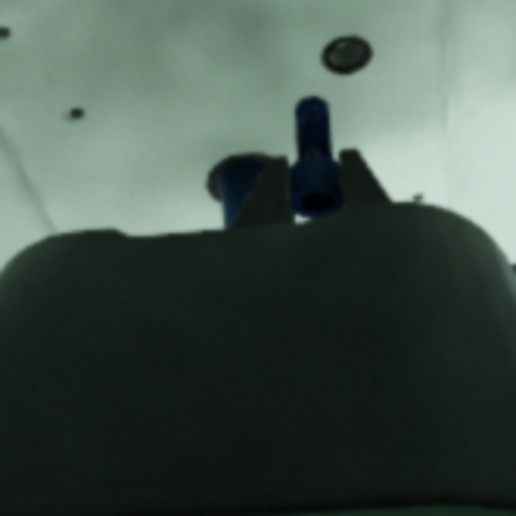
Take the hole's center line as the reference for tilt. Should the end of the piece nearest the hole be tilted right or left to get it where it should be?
left
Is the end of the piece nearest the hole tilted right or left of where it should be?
right
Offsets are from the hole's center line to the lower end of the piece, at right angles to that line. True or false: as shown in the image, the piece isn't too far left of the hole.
False
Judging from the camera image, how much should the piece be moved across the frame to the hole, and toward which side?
11.5 mm toward the right
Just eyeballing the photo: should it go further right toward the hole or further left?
It should go further right.
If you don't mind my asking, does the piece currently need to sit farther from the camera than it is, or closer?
closer
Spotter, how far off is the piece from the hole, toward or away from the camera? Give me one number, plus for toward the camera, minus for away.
-3.3 mm
